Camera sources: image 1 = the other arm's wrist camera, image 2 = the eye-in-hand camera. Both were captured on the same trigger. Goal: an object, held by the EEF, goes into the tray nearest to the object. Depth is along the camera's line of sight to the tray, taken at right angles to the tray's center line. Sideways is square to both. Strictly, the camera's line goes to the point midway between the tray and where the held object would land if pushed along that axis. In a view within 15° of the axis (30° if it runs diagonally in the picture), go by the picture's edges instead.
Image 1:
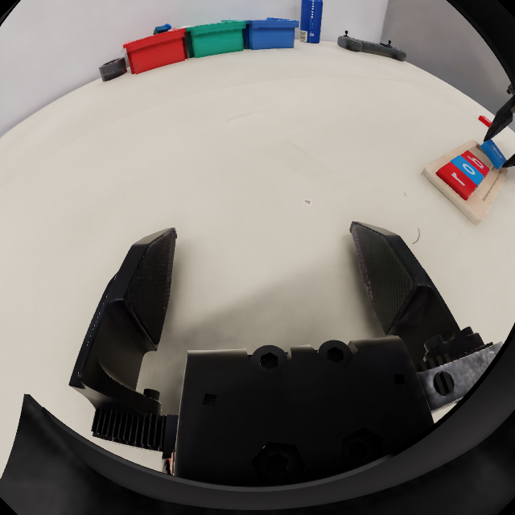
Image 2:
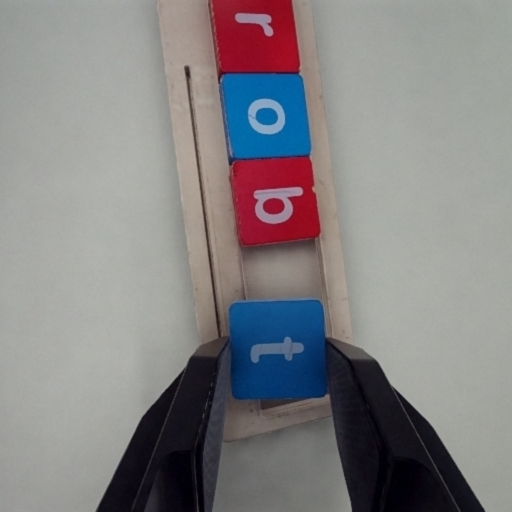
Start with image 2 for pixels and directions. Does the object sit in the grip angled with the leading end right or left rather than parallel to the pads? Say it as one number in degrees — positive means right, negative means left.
+1

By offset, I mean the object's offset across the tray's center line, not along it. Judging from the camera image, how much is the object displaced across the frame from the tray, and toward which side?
8.3 mm toward the left

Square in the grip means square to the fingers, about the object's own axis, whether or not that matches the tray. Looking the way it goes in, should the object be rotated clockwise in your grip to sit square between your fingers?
Yes

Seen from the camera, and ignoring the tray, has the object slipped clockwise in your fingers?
No

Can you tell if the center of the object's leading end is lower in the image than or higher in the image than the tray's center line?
Lower

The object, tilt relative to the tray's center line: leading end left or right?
Right

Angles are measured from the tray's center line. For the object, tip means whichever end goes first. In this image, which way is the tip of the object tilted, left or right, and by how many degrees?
Right, 14 degrees

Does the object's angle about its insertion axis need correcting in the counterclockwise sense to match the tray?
Yes.

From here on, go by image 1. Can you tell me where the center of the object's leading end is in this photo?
(491, 155)

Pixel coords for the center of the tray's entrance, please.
(482, 156)

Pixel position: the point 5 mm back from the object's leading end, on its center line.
(494, 153)

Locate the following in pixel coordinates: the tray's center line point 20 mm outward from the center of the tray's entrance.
(490, 143)

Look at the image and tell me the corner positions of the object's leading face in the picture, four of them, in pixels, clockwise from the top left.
(479, 146), (486, 143), (502, 165), (496, 170)

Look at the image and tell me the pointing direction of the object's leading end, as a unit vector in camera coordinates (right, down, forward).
[-0.06, 0.31, 0.95]

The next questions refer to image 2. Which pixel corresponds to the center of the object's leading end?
(276, 343)

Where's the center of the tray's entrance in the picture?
(291, 323)

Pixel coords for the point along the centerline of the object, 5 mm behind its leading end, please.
(277, 346)

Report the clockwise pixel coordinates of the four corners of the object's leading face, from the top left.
(231, 300), (318, 297), (323, 387), (234, 389)

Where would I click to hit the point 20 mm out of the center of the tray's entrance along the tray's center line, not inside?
(310, 336)

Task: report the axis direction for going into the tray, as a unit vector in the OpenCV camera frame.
[-0.20, 0.02, 0.98]

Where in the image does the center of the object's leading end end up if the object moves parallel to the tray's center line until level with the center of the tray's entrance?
(271, 337)

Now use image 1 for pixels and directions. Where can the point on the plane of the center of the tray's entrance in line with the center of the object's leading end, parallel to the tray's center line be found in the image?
(488, 160)

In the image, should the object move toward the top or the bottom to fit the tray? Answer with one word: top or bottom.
top
